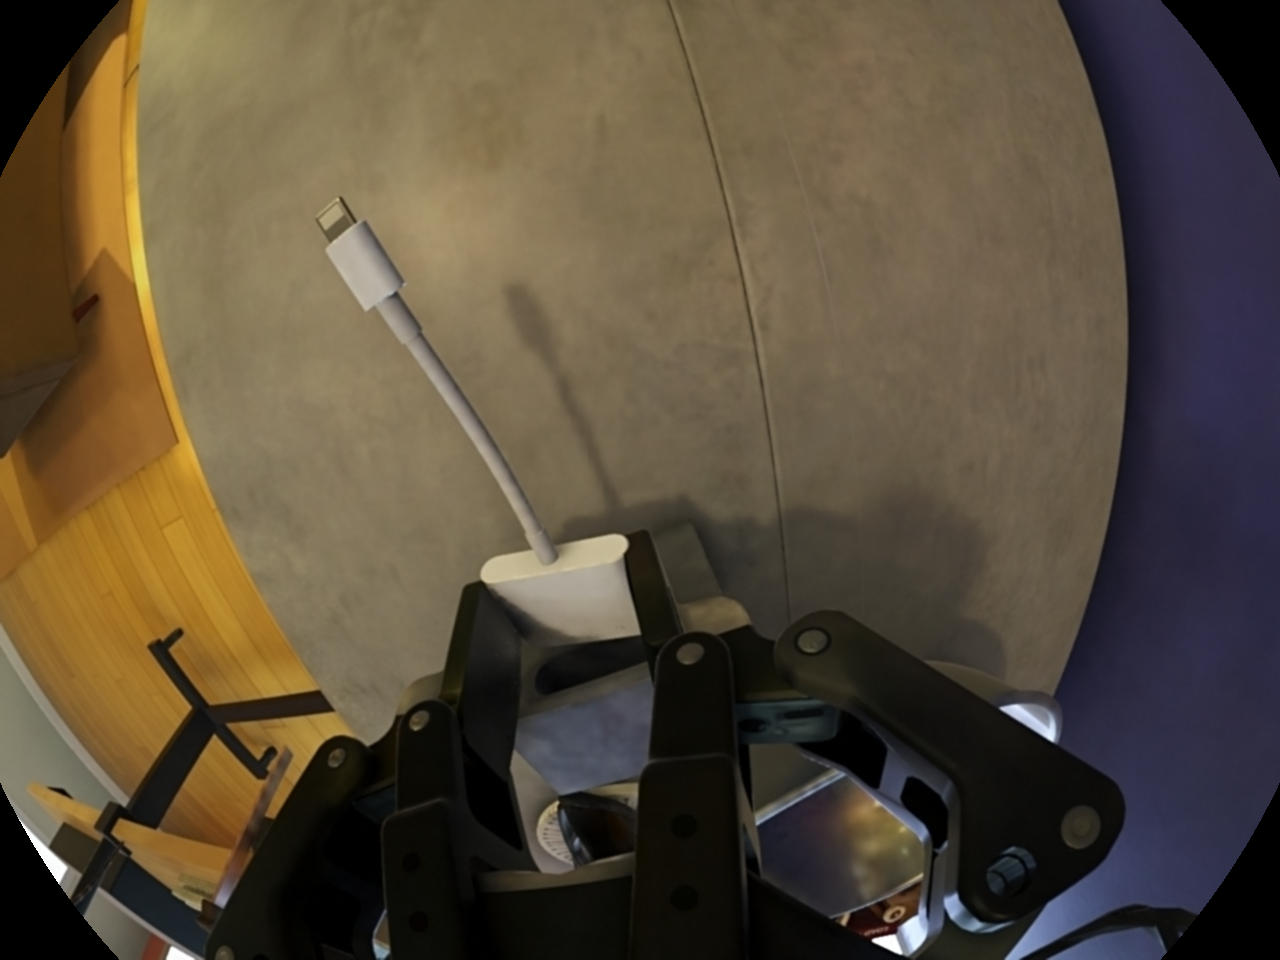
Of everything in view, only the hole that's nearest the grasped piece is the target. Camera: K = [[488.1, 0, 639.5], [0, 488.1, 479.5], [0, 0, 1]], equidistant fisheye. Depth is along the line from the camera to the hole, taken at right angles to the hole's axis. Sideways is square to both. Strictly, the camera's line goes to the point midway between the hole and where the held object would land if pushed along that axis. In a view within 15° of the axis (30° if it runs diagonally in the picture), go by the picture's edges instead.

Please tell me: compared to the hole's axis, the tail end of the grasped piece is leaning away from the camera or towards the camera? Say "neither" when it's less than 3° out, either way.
Towards
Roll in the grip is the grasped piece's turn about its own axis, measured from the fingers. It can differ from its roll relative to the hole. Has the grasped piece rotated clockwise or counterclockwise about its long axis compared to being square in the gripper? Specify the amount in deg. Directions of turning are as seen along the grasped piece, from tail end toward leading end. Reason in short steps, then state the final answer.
Across its leading end, its midline runs from [526, 638] to [659, 619]
Square in the fingers, that would run from [525, 649] to [658, 608]
So it's rolled about 11° clockwise
Final answer: Clockwise, 11°
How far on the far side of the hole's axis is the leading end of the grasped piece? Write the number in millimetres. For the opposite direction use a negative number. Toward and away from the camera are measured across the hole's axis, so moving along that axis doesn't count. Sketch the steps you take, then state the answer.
Leading end at [589, 630], hole at [605, 658]
Gap along the axis ≈ 4.9 mm
Pushed straight in, it lands at [597, 643]
Its miss has a component of 16.5 px away from the camera
Scale that way ≈ 2.23 px/mm
Offset = 16.5 / 2.23 = 7.4 mm
Final answer: 7.4
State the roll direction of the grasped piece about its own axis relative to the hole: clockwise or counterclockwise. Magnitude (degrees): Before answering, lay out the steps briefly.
Across its leading end, its midline runs from [526, 638] to [659, 619]
Matched to the hole, that would run from [525, 648] to [658, 609]
So it's rolled about 11° clockwise
Final answer: Clockwise, 11°
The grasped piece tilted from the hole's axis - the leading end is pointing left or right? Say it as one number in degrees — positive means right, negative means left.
0
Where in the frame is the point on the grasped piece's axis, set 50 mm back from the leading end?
[505, 484]
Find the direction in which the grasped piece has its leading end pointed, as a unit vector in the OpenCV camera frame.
[0.28, 0.78, 0.57]
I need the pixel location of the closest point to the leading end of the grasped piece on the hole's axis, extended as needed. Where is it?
[596, 645]
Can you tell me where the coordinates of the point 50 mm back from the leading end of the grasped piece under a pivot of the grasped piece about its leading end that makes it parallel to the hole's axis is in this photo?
[494, 467]
